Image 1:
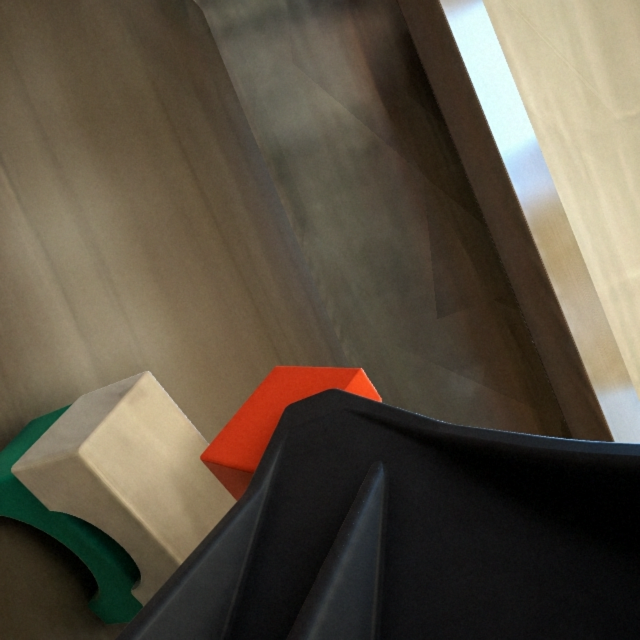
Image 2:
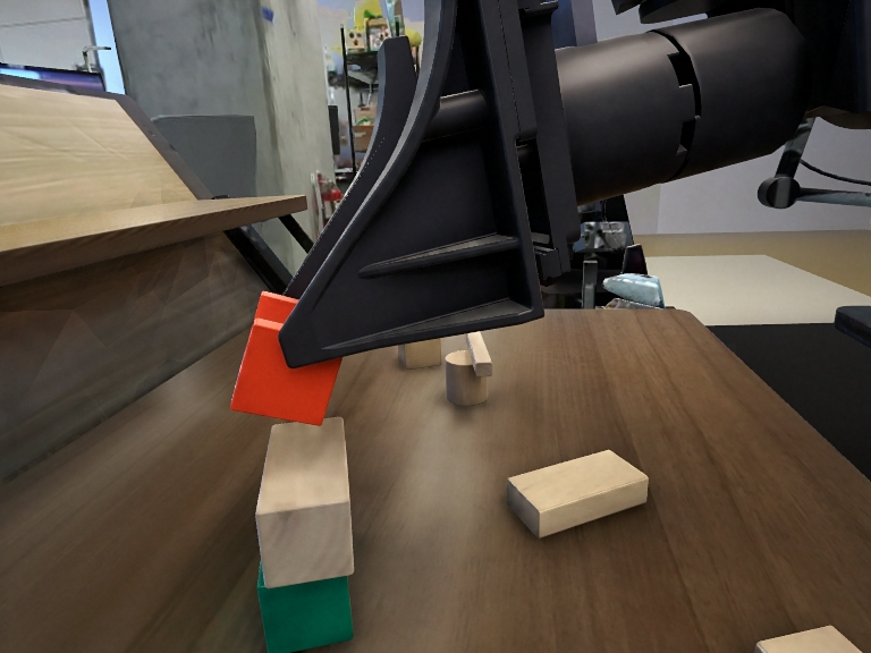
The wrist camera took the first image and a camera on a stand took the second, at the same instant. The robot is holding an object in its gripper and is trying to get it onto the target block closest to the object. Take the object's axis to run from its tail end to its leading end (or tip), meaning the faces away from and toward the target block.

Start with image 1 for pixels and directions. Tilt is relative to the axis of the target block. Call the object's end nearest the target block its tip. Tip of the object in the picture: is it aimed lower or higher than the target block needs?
higher
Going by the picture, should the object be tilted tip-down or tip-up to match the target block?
tip-down
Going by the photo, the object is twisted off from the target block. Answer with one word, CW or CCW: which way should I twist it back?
CW
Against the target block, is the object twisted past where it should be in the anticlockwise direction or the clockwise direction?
anticlockwise
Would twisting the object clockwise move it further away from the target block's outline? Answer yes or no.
No
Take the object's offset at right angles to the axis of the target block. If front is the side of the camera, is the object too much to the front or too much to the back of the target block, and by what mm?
Too much to the back, 14.5 mm.
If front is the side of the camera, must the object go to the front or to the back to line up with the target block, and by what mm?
To the front, 14.5 mm.
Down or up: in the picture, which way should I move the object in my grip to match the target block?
up
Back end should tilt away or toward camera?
away
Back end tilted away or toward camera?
toward
